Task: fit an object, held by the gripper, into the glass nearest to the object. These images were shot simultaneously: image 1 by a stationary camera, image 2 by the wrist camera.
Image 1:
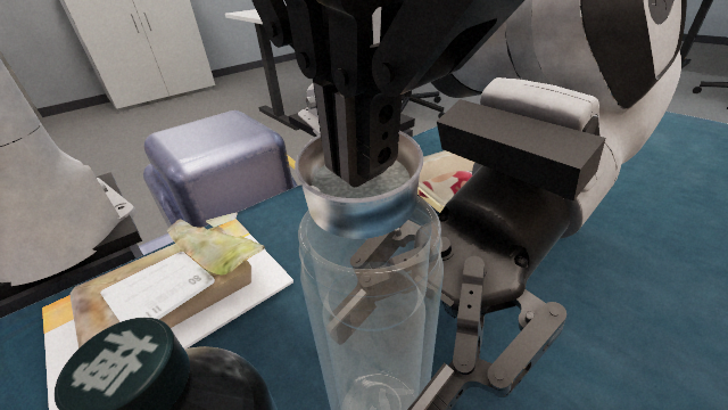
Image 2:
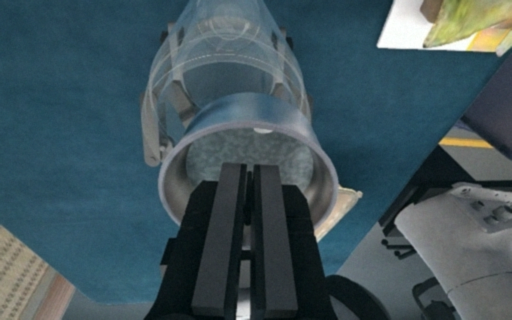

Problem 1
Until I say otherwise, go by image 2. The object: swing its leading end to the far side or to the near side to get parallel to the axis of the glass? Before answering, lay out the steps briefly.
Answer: If it were straight, the object would be seen about 42° from end-on
It's seen about 37° from end-on
Its tail end leans 42 - 37 = 5° to the near side, so its leading end points to the far side
Final answer: near side

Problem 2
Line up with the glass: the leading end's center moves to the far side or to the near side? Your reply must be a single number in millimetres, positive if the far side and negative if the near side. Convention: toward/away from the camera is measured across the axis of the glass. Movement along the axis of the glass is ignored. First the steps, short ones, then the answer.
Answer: Image 2: leading end at [250, 155], glass at [229, 135]
Image 1: leading end at [362, 198], glass at [368, 222]
Let g be the gap along the axis, d the offset away from image 2's camera, and s the offset to the right in image 2
s ≈ 7.2 mm
In image 2 it looks 7.1 mm out along the axis: 0.6 g + 0.79 d - 0.05 s = 7.1
In image 1 it looks -2.3 mm across the axis (right is positive): 0.74 d - 0.68 s = -2.3
Solving: g = 7.8 mm, d = 3.5 mm
Final answer: -3.5

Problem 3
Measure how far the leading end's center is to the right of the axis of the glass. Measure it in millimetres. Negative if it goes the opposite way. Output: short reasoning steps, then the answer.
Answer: Leading end at [250, 155], glass at [229, 135]
Gap along the axis ≈ 7.8 mm
Pushed straight in, it lands at [249, 142]
Its miss has a component of 19.0 px right
Scale that way ≈ 2.64 px/mm
Offset = 19.0 / 2.64 = 7.2 mm
Final answer: 7.2

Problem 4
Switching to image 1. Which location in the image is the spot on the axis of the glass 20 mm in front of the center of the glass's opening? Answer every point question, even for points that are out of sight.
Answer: [366, 183]

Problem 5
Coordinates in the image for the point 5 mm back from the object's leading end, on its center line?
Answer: [361, 189]

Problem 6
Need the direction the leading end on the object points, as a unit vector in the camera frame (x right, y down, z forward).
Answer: [0.06, 0.72, 0.69]

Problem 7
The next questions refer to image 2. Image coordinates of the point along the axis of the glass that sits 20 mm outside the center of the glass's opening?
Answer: [229, 174]

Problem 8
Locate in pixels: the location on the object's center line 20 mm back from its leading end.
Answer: [248, 196]

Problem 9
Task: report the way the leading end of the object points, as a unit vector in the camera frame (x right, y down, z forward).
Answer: [0.00, -0.61, 0.79]

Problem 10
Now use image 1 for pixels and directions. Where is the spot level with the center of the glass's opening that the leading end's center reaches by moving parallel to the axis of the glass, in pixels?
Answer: [363, 212]

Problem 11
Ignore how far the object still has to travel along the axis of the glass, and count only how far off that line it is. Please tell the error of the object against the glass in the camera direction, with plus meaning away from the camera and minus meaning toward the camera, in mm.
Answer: +7.7 mm

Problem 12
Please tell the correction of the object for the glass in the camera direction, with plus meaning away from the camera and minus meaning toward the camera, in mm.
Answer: -7.7 mm
